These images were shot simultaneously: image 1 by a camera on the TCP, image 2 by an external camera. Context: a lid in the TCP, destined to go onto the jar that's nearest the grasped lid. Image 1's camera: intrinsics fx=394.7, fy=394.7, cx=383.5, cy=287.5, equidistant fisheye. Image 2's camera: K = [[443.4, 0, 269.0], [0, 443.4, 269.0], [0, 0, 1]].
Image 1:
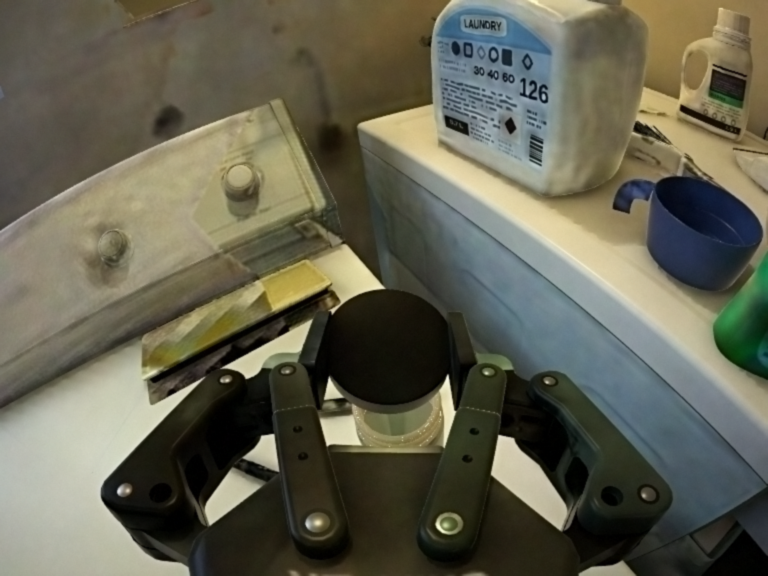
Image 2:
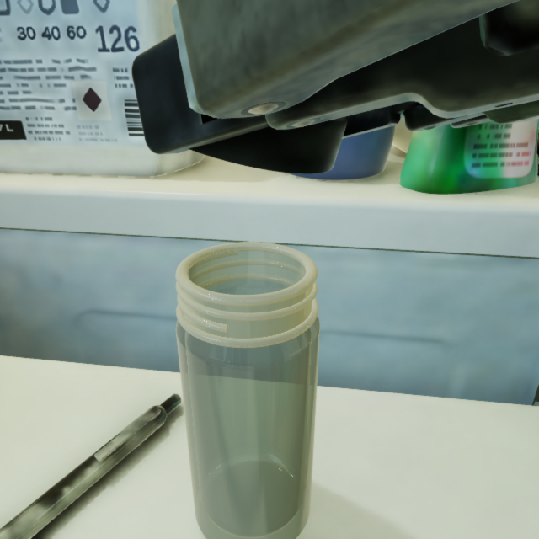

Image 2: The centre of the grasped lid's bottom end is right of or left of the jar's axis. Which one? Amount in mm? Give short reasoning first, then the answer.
Lower end at (243, 142), jar at (246, 265)
Gap along the axis ≈ 37.0 mm
Pushed straight on, it lands at (247, 265)
Its miss has a component of 0.2 px right
Scale that way ≈ 3.23 px/mm
Offset = 0.2 / 3.23 = 0.1 mm
Answer: Right, 0.1 mm

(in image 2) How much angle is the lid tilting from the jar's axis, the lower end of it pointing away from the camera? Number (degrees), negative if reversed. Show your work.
If it were straight, the lid would be seen about 81° from end-on
It's seen about 79° from end-on
Its top leans 81 - 79 = 2° toward the camera, so its lower end points away from the camera
Answer: 2

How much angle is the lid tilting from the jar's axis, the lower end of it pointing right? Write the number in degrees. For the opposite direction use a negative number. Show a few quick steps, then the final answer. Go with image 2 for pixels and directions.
Lower end at (243, 142)
10 mm back along its center line: (251, 105)
If it were straight, that would be at (242, 103)
The difference has a component of 9.3 px right
At about 3.77 px/mm, that's 9.3 / 3.77 = 2.5 mm
Its top leans asin(2.5 / 10) = 14° that way, so its lower end points left
Answer: -14

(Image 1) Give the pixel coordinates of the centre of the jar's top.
(396, 401)

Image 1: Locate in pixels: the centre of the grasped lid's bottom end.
(387, 356)

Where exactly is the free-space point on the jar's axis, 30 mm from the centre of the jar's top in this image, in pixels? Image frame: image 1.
(389, 365)

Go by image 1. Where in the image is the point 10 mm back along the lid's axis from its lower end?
(387, 345)

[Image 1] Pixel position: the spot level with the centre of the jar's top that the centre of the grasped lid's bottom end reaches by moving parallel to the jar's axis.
(396, 401)

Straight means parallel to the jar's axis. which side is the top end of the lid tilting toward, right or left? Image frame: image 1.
right

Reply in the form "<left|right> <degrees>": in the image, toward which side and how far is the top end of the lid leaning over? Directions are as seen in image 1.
right 5

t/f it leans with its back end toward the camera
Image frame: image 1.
true
